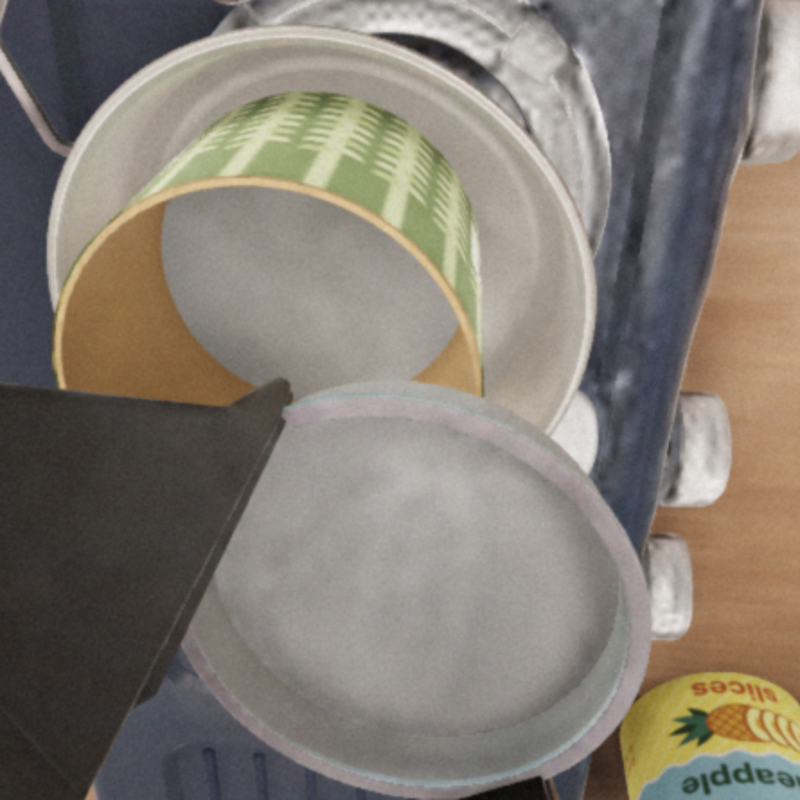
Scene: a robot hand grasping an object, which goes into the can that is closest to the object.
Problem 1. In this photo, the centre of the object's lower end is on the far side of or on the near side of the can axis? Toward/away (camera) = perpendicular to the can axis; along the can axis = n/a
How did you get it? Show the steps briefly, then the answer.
Leading end at (407, 572), can at (265, 392)
Gap along the axis ≈ 15.0 mm
Pushed straight in, it lands at (414, 507)
Its miss has a component of 77.1 px to the far side
Scale that way ≈ 5.51 px/mm
Offset = 77.1 / 5.51 = 14.0 mm
=> far side

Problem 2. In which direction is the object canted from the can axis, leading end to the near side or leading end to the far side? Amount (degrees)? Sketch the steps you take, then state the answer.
If it were straight, the object would be seen about 41° from end-on
It's seen about 37° from end-on
Its back end leans 41 - 37 = 4° to the near side, so its leading end points to the far side
=> far side, 4°

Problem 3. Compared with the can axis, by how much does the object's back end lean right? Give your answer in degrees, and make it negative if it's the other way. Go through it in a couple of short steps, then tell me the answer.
Leading end at (407, 572)
10 mm back along its center line: (394, 617)
If it were straight, that would be at (402, 623)
The difference has a component of 10.0 px left
At about 7.67 px/mm, that's 10.0 / 7.67 = 1.3 mm
Its back end leans asin(1.3 / 10) = 7° that way, so its leading end points right
=> -7

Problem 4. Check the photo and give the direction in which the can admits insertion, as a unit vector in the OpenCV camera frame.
[0.10, -0.52, 0.85]

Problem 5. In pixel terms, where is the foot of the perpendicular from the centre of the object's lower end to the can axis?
(241, 449)

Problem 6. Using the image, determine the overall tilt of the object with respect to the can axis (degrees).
8°
